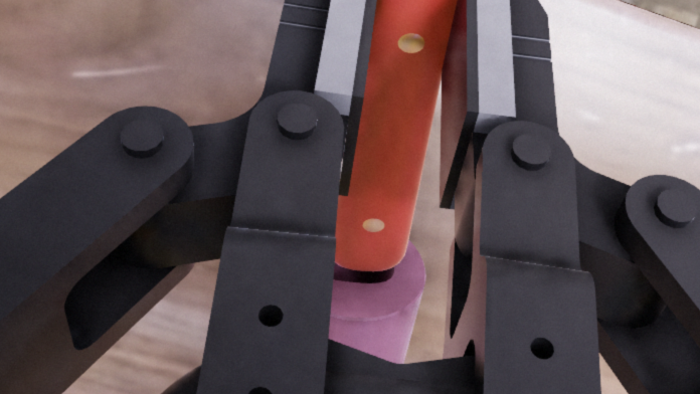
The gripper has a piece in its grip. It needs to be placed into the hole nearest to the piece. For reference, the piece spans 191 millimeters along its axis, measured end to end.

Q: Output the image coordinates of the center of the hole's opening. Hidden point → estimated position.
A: [352, 263]
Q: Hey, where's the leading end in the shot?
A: [362, 260]
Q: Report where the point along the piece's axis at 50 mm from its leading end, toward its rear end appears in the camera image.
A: [396, 96]
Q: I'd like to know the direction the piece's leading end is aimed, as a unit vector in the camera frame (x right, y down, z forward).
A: [-0.14, 0.68, 0.72]
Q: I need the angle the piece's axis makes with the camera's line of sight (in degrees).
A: 36°
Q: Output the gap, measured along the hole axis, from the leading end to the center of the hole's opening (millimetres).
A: 6 mm
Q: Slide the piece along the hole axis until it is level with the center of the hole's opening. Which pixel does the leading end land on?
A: [358, 281]
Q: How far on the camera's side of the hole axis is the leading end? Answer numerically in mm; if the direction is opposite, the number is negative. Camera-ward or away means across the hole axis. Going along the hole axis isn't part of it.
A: 5
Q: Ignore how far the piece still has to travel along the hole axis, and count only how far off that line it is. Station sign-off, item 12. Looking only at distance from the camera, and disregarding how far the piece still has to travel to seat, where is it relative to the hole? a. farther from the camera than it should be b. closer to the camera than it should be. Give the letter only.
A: b
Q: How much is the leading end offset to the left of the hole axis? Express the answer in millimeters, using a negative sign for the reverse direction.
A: -2
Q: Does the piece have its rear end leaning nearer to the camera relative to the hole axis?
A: yes
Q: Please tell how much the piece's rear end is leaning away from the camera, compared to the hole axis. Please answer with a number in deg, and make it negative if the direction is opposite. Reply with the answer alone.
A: -11
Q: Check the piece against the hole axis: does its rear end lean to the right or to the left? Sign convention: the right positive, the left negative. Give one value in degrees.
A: 0
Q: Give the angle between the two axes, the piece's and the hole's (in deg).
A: 11°
